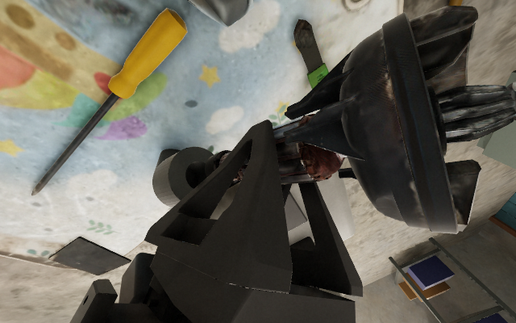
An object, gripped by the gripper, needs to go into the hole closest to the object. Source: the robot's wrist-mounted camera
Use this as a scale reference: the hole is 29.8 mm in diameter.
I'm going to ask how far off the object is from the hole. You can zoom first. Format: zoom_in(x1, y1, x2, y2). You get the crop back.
zoom_in(170, 100, 330, 260)
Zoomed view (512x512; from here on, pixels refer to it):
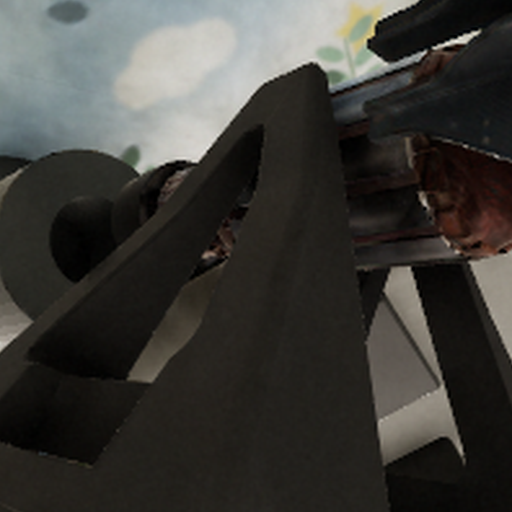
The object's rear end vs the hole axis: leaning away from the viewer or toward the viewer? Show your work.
Leading end at [152, 223]
50 mm back along its center line: [278, 194]
If it were straight, that would be at [283, 181]
The difference has a component of 9.0 px toward the viewer
At about 2.96 px/mm, that's 9.0 / 2.96 = 3.0 mm
Its rear end leans asin(3.0 / 50) = 3° that way, so its leading end points away from the viewer
Final answer: toward
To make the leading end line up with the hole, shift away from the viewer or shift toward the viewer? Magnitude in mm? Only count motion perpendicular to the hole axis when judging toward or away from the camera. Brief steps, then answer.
Leading end at [152, 223], hole at [95, 241]
Gap along the axis ≈ 31.6 mm
Pushed straight in, it lands at [94, 241]
Its miss has a component of 1.2 px toward the viewer
Scale that way ≈ 2.88 px/mm
Offset = 1.2 / 2.88 = 0.4 mm
Final answer: away, 0.4 mm
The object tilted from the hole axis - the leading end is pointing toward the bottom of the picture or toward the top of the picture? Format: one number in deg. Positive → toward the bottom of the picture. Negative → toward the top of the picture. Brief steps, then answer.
Leading end at [152, 223]
50 mm back along its center line: [278, 194]
If it were straight, that would be at [283, 181]
The difference has a component of 11.2 px toward the bottom of the picture
At about 4.57 px/mm, that's 11.2 / 4.57 = 2.5 mm
Its rear end leans asin(2.5 / 50) = 3° that way, so its leading end points toward the top of the picture
Final answer: -3
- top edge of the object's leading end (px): [139, 177]
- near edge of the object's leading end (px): [111, 236]
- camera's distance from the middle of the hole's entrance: 18.8 cm
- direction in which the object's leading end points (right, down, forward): [-0.70, 0.16, 0.69]
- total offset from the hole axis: 0.5 mm
